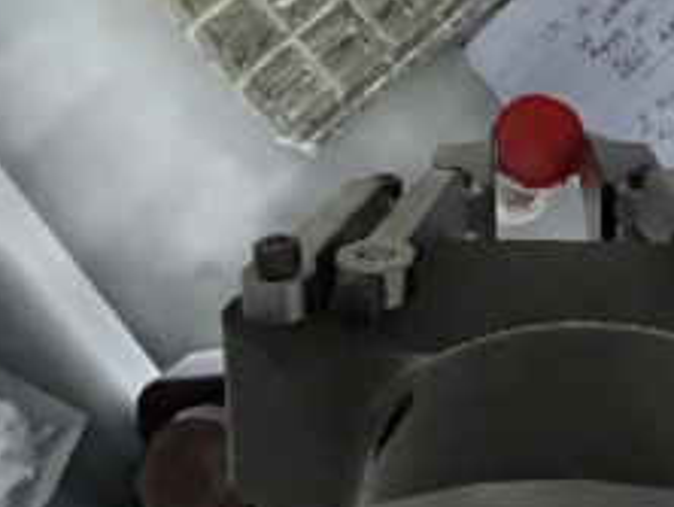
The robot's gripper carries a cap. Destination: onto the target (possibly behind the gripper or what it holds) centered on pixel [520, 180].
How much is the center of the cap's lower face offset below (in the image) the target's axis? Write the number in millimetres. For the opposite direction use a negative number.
-7.4
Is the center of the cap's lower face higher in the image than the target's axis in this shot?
Yes
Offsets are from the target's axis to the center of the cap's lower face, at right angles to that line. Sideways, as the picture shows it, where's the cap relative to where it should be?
Too far right
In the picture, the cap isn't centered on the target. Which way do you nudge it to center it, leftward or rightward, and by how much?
Leftward, 1.8 mm
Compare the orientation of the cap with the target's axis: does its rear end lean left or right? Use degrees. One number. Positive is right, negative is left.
-6
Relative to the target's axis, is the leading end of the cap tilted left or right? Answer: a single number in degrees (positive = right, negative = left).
6
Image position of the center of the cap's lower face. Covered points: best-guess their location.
(536, 147)
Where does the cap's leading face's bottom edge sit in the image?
(537, 194)
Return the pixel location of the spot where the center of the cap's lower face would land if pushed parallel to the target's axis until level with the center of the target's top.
(526, 152)
